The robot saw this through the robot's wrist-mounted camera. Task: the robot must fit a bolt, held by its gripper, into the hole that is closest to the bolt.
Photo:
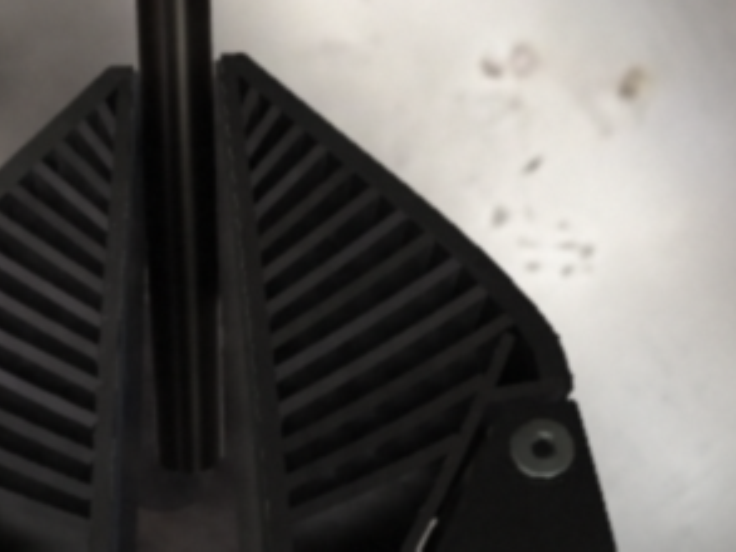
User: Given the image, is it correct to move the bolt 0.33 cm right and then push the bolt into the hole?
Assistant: No. That move goes the wrong way. Tilt the bolt's rear end 5° right and 25° towards the camera, pivoting on its leading end. Move the bolt 0.33 cm left. Then guide it straight in.

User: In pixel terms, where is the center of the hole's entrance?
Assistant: x=162, y=468

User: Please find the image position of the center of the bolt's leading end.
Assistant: x=189, y=457

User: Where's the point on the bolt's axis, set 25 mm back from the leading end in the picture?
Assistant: x=183, y=283

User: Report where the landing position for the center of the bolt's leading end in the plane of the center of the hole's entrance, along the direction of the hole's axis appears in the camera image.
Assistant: x=188, y=470
